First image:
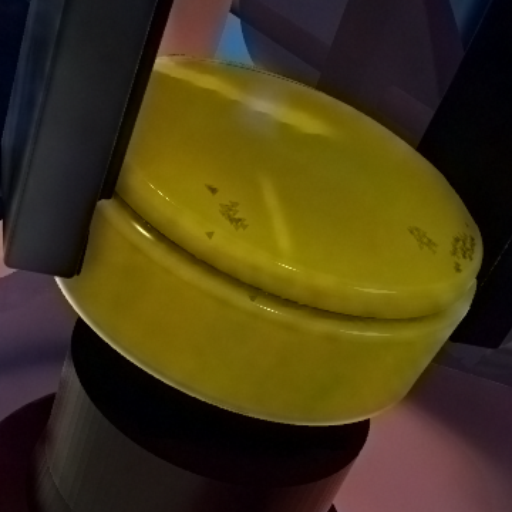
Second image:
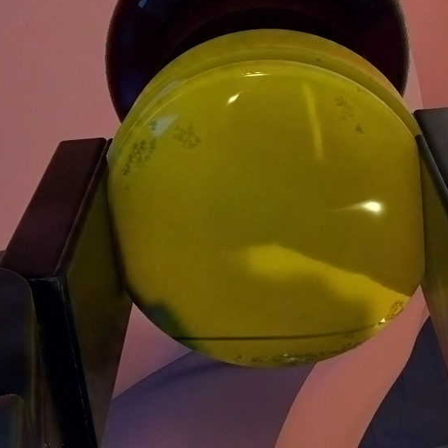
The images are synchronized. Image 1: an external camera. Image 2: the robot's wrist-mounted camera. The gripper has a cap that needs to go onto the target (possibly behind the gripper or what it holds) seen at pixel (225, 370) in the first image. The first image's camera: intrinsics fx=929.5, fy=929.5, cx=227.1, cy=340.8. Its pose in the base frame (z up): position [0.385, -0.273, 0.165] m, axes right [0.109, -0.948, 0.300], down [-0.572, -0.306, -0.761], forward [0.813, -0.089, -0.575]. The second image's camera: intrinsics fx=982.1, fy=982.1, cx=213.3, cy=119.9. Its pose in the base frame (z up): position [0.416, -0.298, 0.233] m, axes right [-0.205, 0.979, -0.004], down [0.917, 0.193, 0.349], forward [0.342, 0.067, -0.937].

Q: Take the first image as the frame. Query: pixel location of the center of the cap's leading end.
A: (240, 281)
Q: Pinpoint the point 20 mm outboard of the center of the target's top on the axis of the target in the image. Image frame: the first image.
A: (291, 204)
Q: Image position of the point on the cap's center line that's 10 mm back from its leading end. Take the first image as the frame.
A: (278, 199)
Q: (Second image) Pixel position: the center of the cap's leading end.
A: (268, 178)
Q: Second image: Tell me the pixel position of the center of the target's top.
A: (264, 121)
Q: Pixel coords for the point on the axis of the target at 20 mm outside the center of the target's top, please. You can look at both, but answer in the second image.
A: (272, 181)
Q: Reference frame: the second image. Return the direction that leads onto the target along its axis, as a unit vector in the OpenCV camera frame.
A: [0.00, -0.35, 0.94]
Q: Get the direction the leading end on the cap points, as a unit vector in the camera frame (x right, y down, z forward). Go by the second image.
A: [0.06, -0.33, 0.94]
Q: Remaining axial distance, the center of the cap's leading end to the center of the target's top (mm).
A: 8 mm
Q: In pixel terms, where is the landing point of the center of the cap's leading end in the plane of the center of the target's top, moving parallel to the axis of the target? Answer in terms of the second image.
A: (266, 156)
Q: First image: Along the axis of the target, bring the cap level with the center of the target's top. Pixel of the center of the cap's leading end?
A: (218, 338)
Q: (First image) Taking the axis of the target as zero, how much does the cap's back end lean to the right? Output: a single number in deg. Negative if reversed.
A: +3.3
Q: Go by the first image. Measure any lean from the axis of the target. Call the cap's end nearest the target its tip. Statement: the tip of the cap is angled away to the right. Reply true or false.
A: false
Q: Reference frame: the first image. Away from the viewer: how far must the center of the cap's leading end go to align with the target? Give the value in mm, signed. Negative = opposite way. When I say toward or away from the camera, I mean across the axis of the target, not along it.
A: -5
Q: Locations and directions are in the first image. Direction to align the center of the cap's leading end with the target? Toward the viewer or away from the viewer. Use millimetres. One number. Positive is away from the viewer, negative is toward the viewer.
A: -5
